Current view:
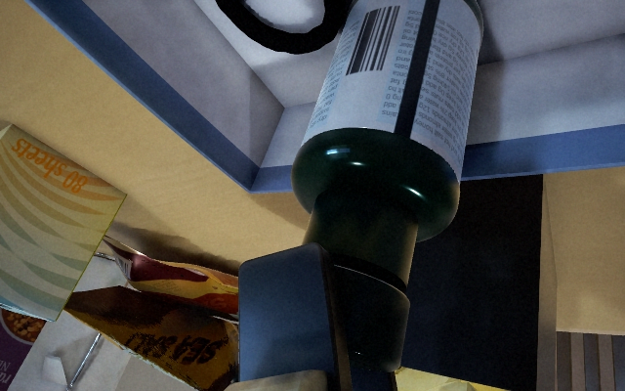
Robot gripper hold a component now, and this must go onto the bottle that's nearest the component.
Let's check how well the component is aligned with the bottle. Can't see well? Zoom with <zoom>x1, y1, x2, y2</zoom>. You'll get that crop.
<zoom>190, 140, 440, 390</zoom>
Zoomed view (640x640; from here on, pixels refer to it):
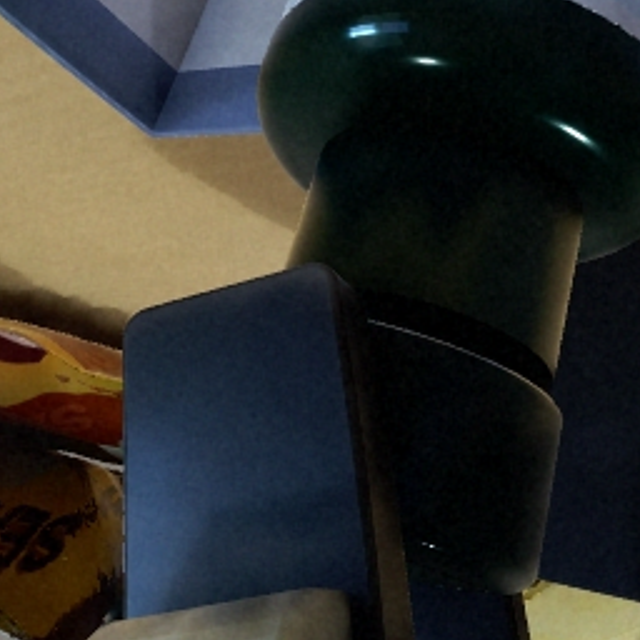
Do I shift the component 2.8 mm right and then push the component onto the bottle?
No. Swing the component's tail end 4° to the near side, pivoting on its leading end. Then make that move, and slide it straight on.
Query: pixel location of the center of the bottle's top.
(408, 350)
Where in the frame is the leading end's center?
(375, 371)
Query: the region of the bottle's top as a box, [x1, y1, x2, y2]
[270, 286, 553, 405]
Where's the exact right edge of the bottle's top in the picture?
(551, 390)
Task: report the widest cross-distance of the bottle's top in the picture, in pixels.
292
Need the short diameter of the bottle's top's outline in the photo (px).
93
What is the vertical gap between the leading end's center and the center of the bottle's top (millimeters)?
3.3
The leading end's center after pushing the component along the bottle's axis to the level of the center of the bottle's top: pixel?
(383, 342)
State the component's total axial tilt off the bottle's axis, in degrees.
4
